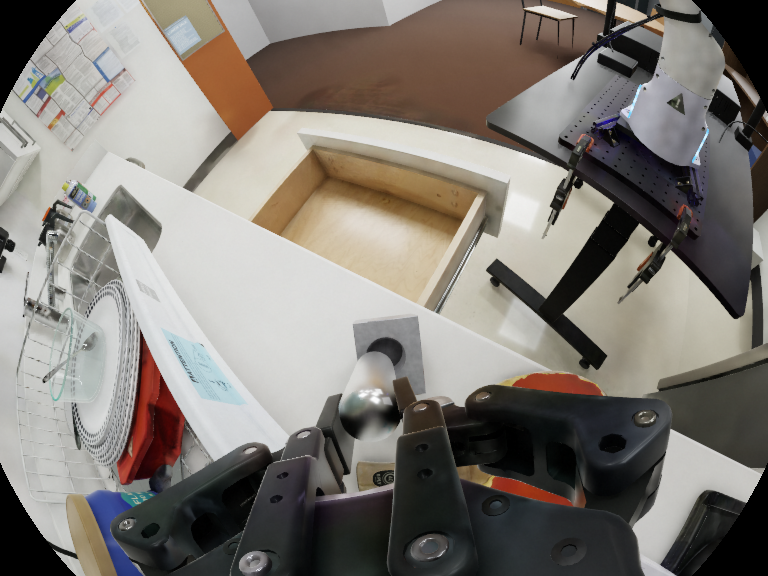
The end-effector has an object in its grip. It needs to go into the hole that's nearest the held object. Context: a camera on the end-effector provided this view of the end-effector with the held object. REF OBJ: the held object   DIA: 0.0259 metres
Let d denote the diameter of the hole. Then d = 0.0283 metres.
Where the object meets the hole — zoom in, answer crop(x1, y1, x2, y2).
crop(300, 310, 430, 440)
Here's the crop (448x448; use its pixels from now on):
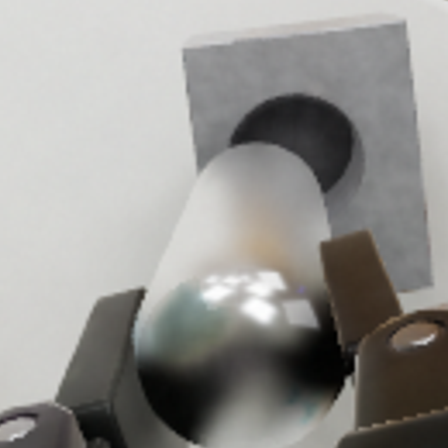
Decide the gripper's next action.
Move the object 0.0078 m to the right and 0.0076 m toward the top of the picture. Then slide it straight in.
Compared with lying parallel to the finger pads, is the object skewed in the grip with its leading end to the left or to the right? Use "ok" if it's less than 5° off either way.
ok
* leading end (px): [257, 204]
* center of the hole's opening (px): [295, 162]
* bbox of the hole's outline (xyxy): [226, 94, 364, 228]
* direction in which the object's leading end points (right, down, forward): [-0.01, 0.07, 1.00]
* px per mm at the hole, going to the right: 4.9
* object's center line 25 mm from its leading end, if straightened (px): [258, 237]
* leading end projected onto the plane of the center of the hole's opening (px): [257, 198]
